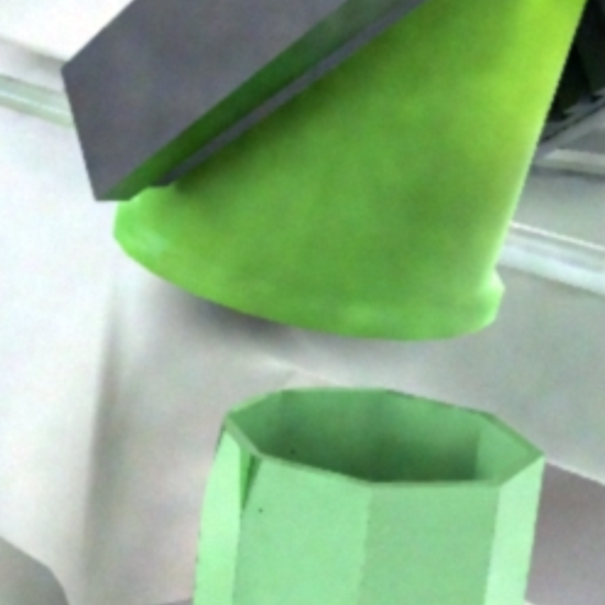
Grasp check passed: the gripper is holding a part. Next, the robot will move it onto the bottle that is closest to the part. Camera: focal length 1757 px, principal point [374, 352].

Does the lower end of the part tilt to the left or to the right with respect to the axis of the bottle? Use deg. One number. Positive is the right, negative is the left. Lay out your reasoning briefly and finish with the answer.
Lower end at [305, 272]
20 mm back along its center line: [350, 69]
If it were straight, that would be at [330, 61]
The difference has a component of 21.5 px to the right
At about 10.93 px/mm, that's 21.5 / 10.93 = 2.0 mm
Its tail end leans asin(2.0 / 20) = 6° that way, so its lower end points to the left
So: -6
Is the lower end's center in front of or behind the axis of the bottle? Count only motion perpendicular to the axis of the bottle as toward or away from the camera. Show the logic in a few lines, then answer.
Lower end at [305, 272], bottle at [378, 431]
Gap along the axis ≈ 12.2 mm
Pushed straight on, it lands at [291, 394]
Its miss has a component of 26.1 px away from the viewer
Scale that way ≈ 3.05 px/mm
Offset = 26.1 / 3.05 = 8.6 mm
So: Behind
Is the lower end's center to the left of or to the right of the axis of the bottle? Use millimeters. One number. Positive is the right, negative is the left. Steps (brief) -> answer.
Lower end at [305, 272], bottle at [378, 431]
Gap along the axis ≈ 12.2 mm
Pushed straight on, it lands at [291, 394]
Its miss has a component of 90.7 px to the left
Scale that way ≈ 10.59 px/mm
Offset = 90.7 / 10.59 = 8.6 mm
So: -8.6
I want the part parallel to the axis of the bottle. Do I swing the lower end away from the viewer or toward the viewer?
Toward
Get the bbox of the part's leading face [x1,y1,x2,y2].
[111, 204, 496, 353]
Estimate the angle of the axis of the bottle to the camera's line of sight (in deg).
73 deg
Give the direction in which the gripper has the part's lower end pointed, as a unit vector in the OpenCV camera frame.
[-0.22, 0.91, 0.36]
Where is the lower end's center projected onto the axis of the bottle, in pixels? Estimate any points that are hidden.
[394, 303]
